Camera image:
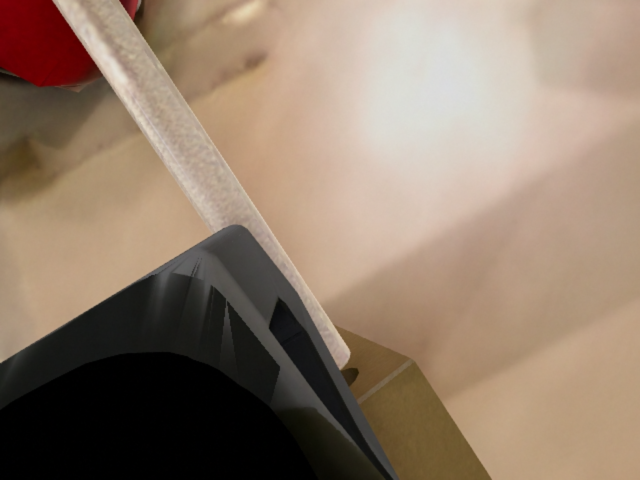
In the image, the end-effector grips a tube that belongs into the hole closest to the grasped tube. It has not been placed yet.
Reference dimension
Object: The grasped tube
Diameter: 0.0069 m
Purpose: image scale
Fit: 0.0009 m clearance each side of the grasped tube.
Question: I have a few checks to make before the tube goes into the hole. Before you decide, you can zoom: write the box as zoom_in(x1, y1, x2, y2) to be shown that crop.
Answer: zoom_in(260, 320, 380, 440)
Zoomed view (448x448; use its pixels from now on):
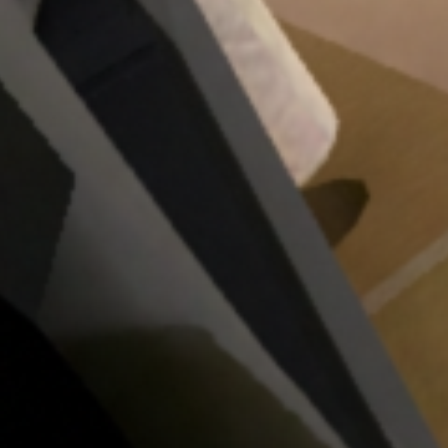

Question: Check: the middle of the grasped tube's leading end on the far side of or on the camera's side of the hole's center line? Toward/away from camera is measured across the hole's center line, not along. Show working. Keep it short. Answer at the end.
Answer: Leading end at (268, 173), hole at (271, 250)
Gap along the axis ≈ 1.5 mm
Pushed straight in, it lands at (290, 205)
Its miss has a component of 26.1 px away from the camera
Scale that way ≈ 8.53 px/mm
Offset = 26.1 / 8.53 = 3.1 mm
Final answer: far side

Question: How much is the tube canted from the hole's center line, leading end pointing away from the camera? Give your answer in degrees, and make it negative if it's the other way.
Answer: 5
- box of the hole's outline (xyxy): [175, 179, 367, 324]
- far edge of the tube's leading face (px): (249, 146)
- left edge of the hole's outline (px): (174, 317)
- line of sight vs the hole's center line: 71°
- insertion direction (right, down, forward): [0.54, 0.83, 0.15]
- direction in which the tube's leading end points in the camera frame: [0.53, 0.82, 0.23]
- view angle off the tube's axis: 68°
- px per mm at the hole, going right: 26.9
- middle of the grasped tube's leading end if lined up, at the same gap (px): (249, 217)
